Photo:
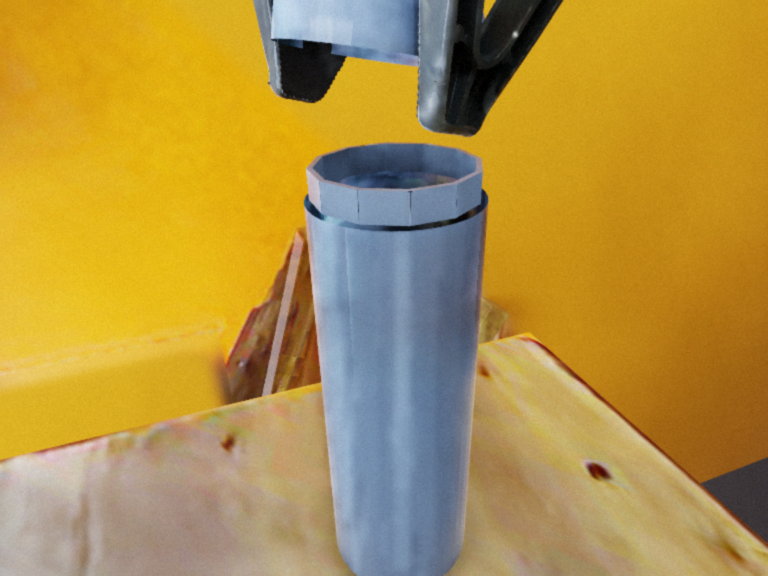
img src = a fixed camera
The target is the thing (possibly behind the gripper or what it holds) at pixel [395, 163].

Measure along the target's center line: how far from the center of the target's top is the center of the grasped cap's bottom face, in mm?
24 mm
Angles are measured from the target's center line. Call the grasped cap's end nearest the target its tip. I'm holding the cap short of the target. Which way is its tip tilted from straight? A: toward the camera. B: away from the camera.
A
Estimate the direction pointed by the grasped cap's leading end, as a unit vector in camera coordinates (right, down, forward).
[-0.14, 0.93, 0.34]
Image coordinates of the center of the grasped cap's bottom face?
(377, 56)
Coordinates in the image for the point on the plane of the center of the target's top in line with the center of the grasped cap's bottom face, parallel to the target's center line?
(379, 165)
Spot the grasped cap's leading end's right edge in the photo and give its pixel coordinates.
(479, 72)
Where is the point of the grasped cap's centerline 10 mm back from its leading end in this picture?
(383, 5)
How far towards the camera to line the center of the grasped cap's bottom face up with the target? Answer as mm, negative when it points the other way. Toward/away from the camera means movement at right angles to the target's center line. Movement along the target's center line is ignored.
-1
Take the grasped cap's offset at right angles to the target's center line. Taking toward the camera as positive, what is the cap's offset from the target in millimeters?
1 mm
